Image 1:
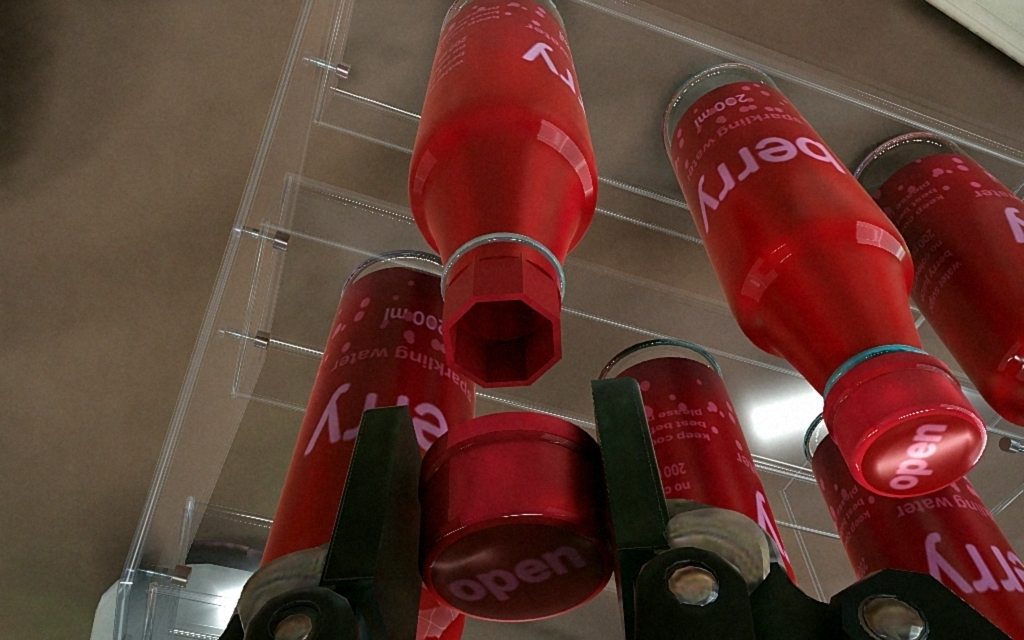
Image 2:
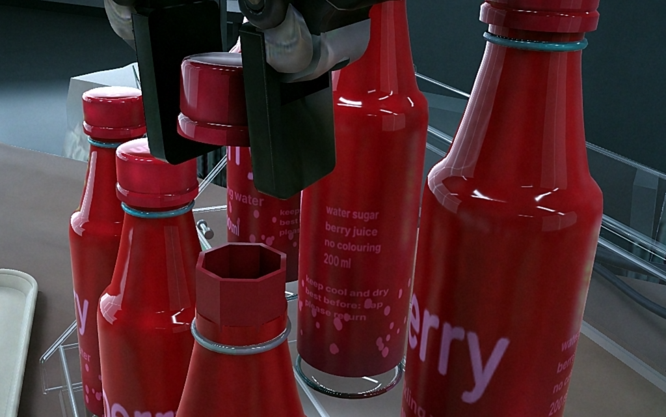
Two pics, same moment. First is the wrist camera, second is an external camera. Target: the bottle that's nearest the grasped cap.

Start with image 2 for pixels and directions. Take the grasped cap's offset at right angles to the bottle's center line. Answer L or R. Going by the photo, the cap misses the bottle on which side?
L
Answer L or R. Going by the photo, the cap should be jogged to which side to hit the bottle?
R
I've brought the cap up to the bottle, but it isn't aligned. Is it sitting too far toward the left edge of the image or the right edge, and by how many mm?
The left edge, 0.8 mm
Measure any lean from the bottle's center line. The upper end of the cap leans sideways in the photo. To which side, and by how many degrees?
Right, 2°
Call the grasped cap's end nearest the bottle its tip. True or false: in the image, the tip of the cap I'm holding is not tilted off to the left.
False
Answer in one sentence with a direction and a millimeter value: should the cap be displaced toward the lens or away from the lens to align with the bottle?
It should be displaced 1.6 mm toward the lens.
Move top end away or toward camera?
toward
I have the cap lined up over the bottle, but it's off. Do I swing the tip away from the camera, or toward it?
Away from the camera.
